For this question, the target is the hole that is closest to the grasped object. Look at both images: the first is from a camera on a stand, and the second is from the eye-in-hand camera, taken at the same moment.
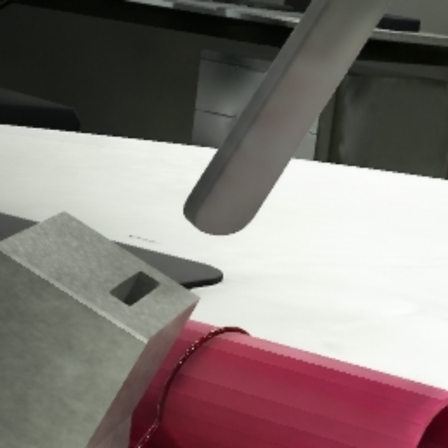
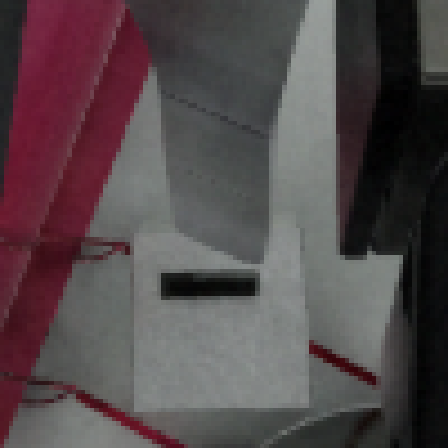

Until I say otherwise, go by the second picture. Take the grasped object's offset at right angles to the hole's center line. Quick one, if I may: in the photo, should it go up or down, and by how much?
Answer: Down, 5.5 mm
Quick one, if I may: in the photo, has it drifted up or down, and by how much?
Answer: Up, 5.5 mm
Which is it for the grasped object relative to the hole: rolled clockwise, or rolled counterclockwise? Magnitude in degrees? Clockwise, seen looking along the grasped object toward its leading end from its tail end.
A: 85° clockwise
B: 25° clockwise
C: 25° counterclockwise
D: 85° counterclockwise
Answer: B
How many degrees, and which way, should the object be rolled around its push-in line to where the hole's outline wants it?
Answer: 25° counterclockwise.
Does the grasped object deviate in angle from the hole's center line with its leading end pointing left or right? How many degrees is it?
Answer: Right, 1°
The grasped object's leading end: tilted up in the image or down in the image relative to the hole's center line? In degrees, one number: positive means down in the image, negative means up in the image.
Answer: +2
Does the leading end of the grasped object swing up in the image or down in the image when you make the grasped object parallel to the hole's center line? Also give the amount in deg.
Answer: Up, 2°
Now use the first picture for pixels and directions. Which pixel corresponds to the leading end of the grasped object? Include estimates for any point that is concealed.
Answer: (207,229)
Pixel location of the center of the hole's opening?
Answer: (135,288)
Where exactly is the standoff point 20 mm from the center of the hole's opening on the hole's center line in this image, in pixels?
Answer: (195,184)
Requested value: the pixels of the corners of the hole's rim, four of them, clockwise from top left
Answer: (107,292), (140,270), (161,284), (130,306)
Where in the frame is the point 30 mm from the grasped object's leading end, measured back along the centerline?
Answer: (310,70)
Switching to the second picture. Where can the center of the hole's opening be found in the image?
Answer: (209,284)
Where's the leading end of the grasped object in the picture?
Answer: (221,241)
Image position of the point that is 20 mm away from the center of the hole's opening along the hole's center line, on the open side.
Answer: (208,275)
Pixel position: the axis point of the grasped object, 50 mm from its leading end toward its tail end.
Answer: (216,193)
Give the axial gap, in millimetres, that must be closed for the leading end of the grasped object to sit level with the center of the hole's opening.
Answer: 15.5 mm
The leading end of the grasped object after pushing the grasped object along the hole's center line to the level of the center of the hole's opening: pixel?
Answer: (220,249)
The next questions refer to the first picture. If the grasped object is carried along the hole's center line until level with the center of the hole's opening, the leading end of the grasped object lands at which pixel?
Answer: (160,309)
